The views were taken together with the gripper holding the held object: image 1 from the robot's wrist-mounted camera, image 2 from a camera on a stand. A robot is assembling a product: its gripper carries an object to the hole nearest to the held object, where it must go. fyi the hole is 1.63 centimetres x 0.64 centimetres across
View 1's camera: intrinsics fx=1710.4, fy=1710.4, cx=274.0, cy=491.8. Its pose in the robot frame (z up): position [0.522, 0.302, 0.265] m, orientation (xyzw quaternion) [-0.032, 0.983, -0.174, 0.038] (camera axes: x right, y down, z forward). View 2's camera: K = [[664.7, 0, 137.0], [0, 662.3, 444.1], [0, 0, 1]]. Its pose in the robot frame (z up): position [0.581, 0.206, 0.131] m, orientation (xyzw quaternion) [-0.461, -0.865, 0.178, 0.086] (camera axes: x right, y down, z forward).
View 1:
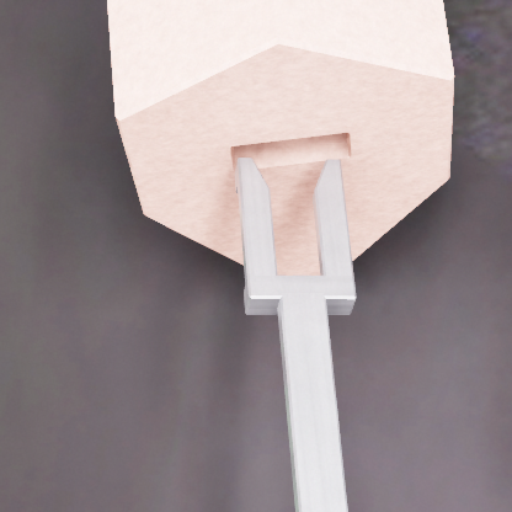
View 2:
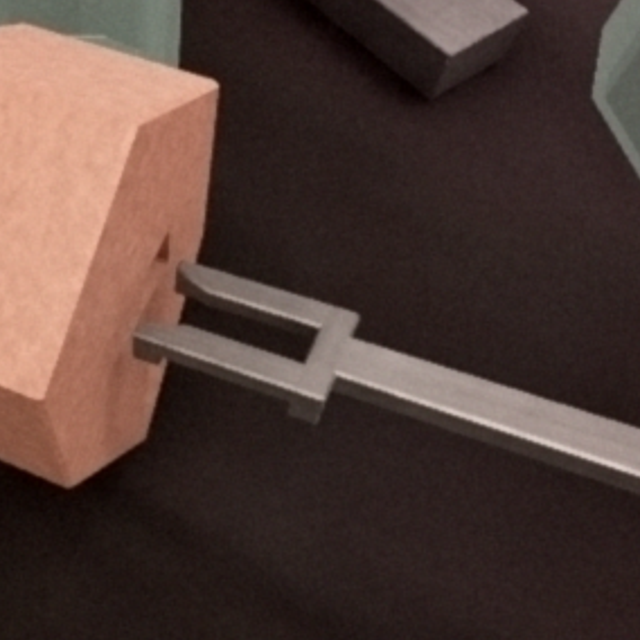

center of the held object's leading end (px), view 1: (287, 166)
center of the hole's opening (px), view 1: (291, 152)
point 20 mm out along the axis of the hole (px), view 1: (305, 283)
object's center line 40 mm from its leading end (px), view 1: (312, 429)
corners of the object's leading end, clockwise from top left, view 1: (237, 156), (341, 157), (336, 176), (234, 174)
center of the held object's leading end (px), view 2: (156, 306)
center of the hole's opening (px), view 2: (141, 297)
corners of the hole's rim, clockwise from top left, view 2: (169, 228), (168, 262), (114, 365), (111, 336)
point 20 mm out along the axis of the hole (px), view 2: (302, 356)
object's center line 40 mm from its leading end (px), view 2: (511, 423)
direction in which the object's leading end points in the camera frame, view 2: [-0.90, -0.35, 0.25]
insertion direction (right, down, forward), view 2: [-0.91, -0.38, 0.17]
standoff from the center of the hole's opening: 2.3 mm
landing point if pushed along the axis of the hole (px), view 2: (139, 300)
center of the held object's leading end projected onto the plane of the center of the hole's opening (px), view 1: (285, 151)
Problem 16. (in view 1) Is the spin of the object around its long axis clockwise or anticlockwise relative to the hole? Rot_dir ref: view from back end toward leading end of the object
clockwise
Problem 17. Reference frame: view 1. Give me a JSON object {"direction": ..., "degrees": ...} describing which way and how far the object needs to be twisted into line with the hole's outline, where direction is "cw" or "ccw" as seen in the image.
{"direction": "ccw", "degrees": 12}
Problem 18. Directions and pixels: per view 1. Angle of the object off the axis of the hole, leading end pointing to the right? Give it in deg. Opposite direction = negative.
1
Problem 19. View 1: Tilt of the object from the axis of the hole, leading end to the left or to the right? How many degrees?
right, 1 deg
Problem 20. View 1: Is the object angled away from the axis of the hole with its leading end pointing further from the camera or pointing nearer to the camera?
further
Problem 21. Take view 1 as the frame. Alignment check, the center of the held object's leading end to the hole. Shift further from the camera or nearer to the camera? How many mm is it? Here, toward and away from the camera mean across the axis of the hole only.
further, 0.3 mm
